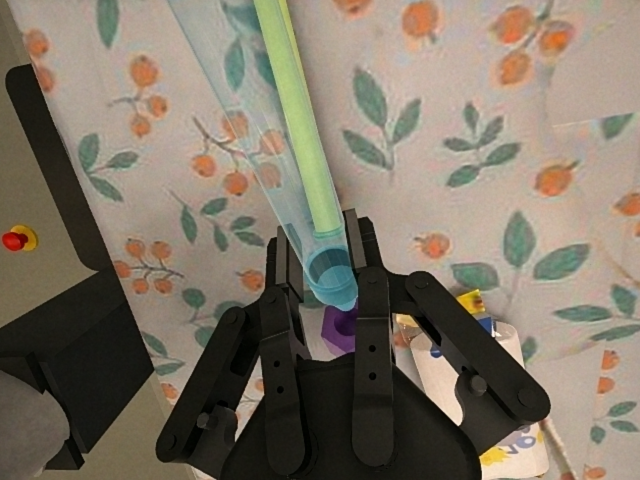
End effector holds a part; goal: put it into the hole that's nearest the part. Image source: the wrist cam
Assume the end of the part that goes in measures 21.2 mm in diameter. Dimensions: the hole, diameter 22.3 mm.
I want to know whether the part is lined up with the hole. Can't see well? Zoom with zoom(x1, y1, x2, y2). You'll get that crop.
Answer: zoom(270, 200, 450, 380)
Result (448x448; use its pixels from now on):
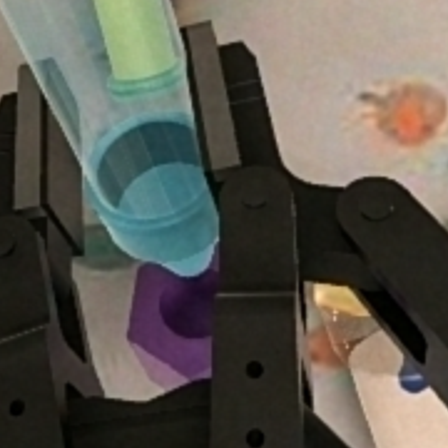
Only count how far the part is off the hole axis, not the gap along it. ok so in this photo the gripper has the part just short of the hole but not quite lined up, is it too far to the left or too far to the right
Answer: too far to the right
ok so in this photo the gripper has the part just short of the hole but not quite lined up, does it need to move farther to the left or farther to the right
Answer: farther to the left
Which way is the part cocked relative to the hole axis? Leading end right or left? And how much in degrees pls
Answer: Right, 1 degree
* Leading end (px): [190, 258]
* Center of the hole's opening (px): [197, 302]
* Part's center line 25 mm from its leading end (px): [169, 207]
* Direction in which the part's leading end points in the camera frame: [0.26, 0.65, 0.71]
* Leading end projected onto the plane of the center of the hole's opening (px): [205, 299]
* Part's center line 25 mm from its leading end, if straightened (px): [171, 206]
